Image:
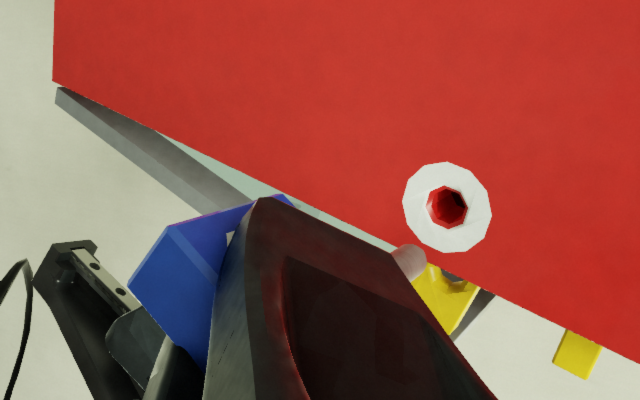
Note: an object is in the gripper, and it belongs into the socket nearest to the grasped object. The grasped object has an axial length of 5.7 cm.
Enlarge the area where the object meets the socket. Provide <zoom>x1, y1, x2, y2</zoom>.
<zoom>390, 100, 600, 310</zoom>
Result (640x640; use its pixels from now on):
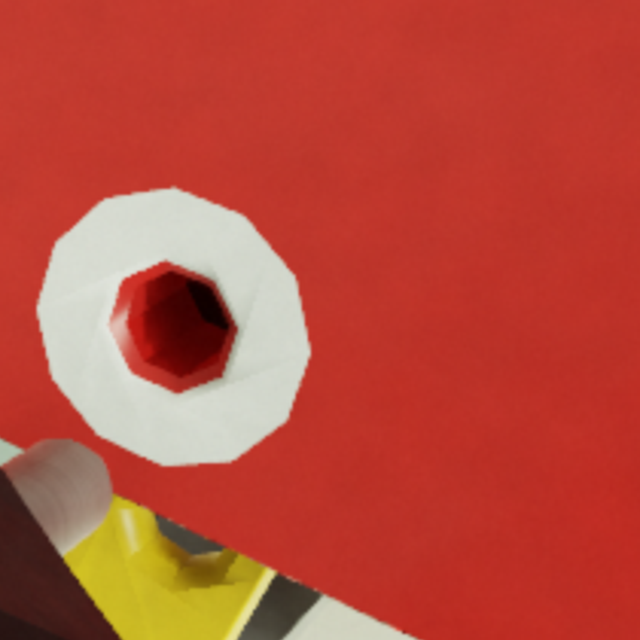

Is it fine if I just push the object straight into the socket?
Not yet. Tilt the object's rear end 6° to the left and 6° toward the bottom of the picture, pivoting on its leading end. Move the object 5 mm to the left and 1 mm toward the top of the picture. Then slide it straight in.

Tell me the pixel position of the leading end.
(90, 468)

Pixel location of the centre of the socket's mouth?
(168, 329)

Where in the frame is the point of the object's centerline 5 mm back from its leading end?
(62, 488)

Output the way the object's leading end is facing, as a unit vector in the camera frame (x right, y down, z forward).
[0.46, -0.16, 0.87]

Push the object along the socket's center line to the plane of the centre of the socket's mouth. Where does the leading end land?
(239, 357)

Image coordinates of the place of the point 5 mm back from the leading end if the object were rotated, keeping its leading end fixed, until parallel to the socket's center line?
(53, 495)
